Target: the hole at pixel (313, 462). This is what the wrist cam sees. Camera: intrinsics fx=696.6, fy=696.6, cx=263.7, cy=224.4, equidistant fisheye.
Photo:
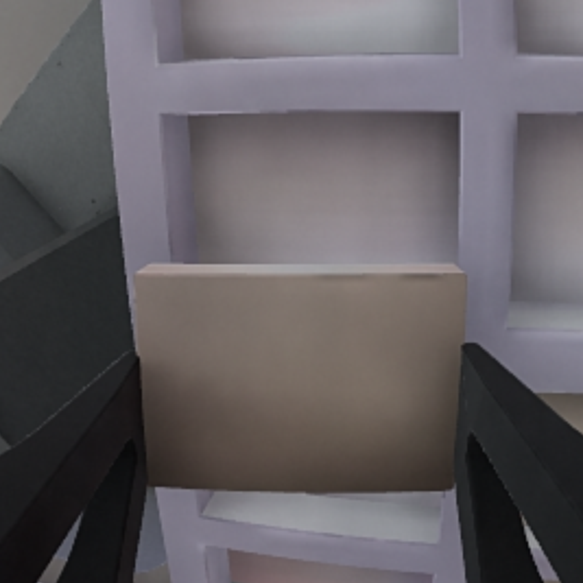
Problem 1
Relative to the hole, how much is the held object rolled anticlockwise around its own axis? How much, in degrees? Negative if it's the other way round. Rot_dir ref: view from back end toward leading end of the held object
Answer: -1
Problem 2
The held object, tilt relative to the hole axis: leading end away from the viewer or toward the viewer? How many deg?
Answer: 14 degrees away
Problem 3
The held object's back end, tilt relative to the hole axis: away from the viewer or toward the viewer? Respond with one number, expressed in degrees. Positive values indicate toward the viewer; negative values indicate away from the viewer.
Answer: 14
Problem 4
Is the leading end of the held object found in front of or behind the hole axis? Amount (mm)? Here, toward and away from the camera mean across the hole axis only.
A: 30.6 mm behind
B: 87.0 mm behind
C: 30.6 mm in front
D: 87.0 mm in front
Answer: C
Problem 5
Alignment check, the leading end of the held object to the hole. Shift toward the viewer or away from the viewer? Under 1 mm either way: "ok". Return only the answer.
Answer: Away
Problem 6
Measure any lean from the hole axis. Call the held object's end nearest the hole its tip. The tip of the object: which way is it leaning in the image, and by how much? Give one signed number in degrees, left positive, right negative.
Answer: 8°
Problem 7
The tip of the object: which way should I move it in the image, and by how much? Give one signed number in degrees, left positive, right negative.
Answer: -8°
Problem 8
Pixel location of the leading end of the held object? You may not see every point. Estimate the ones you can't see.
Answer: (300, 370)
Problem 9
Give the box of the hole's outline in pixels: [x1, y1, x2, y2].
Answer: [182, 367, 452, 545]
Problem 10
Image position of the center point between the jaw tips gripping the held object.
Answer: (299, 378)
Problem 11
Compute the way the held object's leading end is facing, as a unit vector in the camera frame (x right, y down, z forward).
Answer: [0.08, -0.10, 0.99]
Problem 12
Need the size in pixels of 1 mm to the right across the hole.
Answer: 4.6
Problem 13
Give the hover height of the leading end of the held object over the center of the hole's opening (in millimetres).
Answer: 17.5
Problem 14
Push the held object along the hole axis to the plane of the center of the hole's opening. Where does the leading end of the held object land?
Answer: (321, 329)
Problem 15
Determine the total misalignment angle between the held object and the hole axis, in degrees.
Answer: 16
